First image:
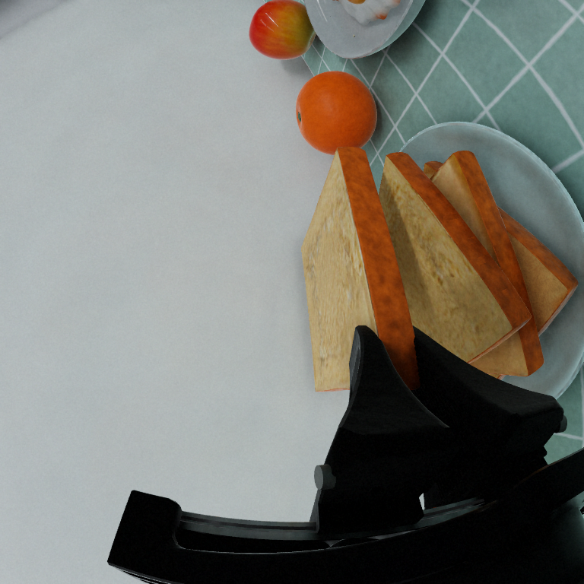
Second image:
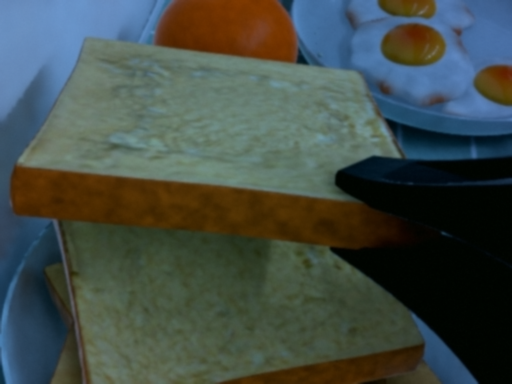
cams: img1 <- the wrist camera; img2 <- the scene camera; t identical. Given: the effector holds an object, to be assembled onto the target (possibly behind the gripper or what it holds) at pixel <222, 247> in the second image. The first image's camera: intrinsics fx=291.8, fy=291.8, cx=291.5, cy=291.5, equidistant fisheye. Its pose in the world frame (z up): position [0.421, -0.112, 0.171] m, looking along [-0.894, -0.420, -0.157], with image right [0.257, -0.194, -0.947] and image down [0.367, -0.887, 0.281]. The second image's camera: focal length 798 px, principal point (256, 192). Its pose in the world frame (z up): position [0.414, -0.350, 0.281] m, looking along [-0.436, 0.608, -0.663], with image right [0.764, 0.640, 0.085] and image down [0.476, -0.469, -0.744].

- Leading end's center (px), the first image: (351, 289)
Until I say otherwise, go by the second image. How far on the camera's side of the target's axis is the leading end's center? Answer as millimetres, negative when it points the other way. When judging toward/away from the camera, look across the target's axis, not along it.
-11.9
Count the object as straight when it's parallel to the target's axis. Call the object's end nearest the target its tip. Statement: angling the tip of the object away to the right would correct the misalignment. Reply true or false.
true
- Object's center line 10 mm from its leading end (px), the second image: (229, 122)
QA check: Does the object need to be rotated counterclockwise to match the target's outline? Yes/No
Yes
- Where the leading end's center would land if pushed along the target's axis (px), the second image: (219, 224)
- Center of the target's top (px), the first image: (410, 290)
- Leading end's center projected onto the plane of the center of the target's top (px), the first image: (401, 273)
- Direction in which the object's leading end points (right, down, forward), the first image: [0.99, -0.04, 0.16]
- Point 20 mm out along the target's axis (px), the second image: (226, 206)
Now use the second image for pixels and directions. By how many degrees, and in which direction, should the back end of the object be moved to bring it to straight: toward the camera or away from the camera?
14°, toward the camera
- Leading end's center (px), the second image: (225, 149)
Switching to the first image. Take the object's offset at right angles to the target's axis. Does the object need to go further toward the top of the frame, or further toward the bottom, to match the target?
Further toward the bottom
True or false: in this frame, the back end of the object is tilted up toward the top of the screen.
True
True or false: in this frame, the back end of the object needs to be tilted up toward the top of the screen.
False
